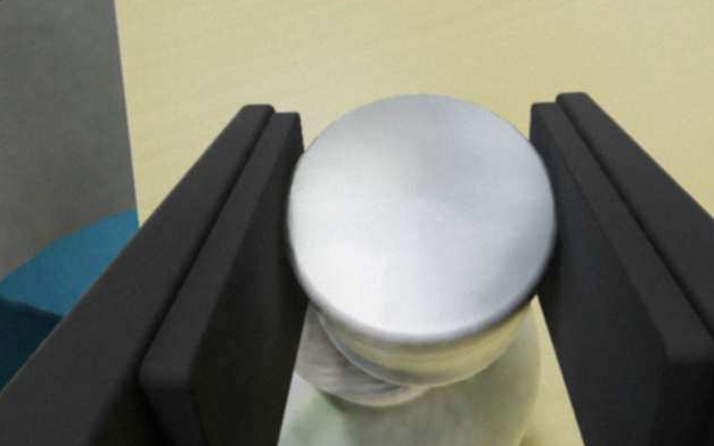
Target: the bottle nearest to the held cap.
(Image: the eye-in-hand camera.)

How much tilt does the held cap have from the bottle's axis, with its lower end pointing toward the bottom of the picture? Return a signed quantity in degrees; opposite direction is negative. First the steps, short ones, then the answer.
Lower end at [422, 273]
20 mm back along its center line: [420, 208]
If it were straight, that would be at [416, 226]
The difference has a component of 18.4 px toward the top of the picture
At about 9.07 px/mm, that's 18.4 / 9.07 = 2.0 mm
Its rear end leans asin(2.0 / 20) = 6° that way, so its lower end points toward the bottom of the picture
Final answer: 6
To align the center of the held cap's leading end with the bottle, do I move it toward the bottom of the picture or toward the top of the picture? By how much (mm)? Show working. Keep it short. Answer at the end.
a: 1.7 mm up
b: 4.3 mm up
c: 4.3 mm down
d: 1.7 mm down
Lower end at [422, 273], bottle at [366, 290]
Gap along the axis ≈ 1.9 mm
Pushed straight on, it lands at [422, 276]
Its miss has a component of 12.8 px toward the top of the picture
Scale that way ≈ 7.35 px/mm
Offset = 12.8 / 7.35 = 1.7 mm
Final answer: d
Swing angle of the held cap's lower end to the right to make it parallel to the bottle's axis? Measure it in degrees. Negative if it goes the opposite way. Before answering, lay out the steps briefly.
Lower end at [422, 273]
20 mm back along its center line: [420, 208]
If it were straight, that would be at [416, 226]
The difference has a component of 4.2 px to the right
At about 9.5 px/mm, that's 4.2 / 9.5 = 0.4 mm
Its rear end leans asin(0.4 / 20) = 1° that way, so its lower end points to the left
Final answer: 1
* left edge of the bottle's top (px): [267, 291]
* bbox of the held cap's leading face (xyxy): [314, 179, 529, 388]
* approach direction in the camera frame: [0.04, 0.46, 0.89]
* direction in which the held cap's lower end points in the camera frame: [0.02, 0.55, 0.83]
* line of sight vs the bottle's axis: 14°
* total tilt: 6°
